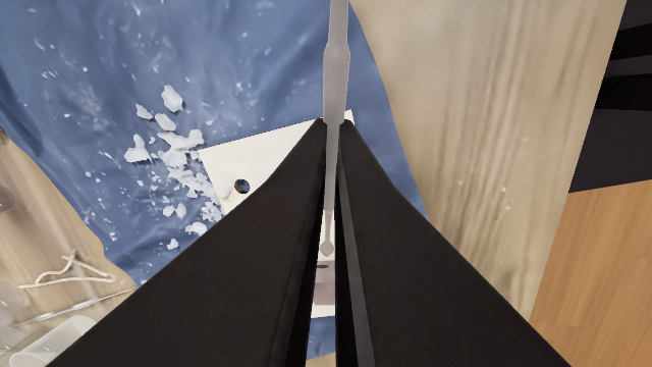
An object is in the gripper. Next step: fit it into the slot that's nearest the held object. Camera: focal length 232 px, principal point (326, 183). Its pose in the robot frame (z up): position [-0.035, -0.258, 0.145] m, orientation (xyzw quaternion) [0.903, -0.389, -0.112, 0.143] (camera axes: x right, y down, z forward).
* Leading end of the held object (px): (326, 256)
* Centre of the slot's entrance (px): (321, 266)
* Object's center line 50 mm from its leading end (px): (329, 205)
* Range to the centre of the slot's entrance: 13.6 cm
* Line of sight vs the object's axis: 22 deg
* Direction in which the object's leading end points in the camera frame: [-0.02, 0.64, 0.77]
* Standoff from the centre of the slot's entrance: 3 mm
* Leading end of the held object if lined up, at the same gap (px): (320, 263)
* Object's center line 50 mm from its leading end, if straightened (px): (309, 190)
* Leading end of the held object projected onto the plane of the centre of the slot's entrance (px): (327, 260)
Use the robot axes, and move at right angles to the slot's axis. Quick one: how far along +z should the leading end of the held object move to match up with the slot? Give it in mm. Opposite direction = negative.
+4
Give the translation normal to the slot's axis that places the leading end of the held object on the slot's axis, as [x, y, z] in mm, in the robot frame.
[-3.1, 0.9, 3.6]
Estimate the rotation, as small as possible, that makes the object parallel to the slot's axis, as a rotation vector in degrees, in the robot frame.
[-9, 4, 9]
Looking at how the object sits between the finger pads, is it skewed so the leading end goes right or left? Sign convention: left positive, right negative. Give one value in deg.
0
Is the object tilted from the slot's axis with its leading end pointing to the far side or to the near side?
Far side
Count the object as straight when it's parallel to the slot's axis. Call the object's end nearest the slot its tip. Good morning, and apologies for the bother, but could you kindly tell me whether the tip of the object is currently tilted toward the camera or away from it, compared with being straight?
Away
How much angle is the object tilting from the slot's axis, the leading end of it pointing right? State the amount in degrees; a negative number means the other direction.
-7
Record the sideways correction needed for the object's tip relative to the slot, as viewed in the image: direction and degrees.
Right, 7°
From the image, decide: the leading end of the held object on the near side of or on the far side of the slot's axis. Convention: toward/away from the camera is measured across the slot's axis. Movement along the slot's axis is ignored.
Far side
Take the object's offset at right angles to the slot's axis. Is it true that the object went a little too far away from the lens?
Yes
